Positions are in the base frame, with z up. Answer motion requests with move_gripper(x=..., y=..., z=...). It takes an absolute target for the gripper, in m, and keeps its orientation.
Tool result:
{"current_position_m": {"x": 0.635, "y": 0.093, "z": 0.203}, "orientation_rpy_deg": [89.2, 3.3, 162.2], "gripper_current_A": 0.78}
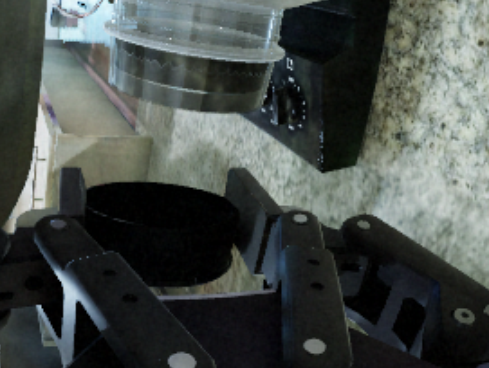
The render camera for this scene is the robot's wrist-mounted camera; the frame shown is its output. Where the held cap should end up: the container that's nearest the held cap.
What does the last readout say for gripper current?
0.78 A

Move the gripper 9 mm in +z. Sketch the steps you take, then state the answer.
Now at {"x": 0.635, "y": 0.093, "z": 0.203}
Move by {"x": 0.000, "y": 0.000, "z": 0.009}
x: 0.635 + 0.000 = 0.635
y: 0.093 + 0.000 = 0.093
z: 0.203 + 0.009 = 0.212
Final answer: move_gripper(x=0.635, y=0.093, z=0.212)
